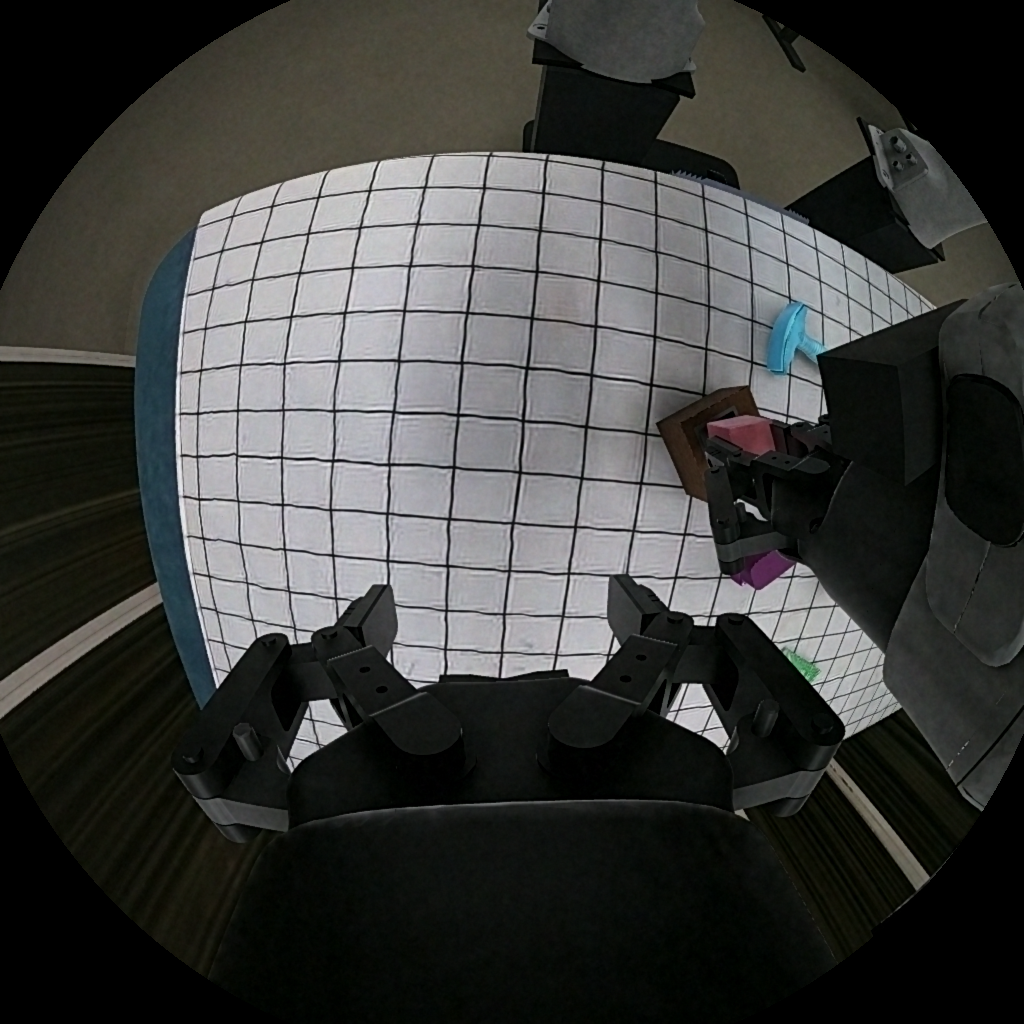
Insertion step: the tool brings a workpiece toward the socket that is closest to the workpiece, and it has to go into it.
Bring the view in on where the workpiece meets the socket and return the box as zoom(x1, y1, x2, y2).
zoom(680, 390, 780, 490)
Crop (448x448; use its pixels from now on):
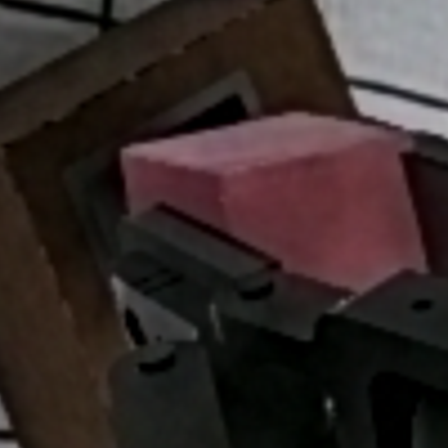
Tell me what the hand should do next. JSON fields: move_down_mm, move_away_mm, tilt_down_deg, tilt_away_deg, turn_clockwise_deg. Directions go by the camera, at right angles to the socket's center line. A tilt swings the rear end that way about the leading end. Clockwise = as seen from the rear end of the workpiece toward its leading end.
{"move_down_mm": 0.0, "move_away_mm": 2.3, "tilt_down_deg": -5, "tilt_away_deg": 6, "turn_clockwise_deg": -14}
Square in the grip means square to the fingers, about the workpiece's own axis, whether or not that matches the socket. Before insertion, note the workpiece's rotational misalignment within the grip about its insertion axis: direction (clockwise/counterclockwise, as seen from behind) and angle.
Clockwise, 10°
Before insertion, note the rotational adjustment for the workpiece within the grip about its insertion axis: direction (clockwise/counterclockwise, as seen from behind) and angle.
Counterclockwise, 10°
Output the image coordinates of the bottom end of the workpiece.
(225,232)
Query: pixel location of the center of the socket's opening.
(200,229)
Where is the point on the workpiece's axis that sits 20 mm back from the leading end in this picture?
(289,252)
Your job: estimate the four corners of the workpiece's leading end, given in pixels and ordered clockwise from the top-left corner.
(117,148), (299,110), (323,312), (146,355)
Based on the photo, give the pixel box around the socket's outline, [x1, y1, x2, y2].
[81, 90, 307, 370]
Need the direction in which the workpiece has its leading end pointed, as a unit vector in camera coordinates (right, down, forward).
[0.06, -0.31, 0.95]
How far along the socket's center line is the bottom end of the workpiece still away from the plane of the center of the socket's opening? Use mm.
10.7 mm
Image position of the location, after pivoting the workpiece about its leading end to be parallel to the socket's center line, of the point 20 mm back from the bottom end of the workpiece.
(301,240)
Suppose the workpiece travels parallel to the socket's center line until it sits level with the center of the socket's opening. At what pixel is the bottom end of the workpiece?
(188,228)
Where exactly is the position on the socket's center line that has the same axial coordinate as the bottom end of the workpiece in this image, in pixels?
(237,233)
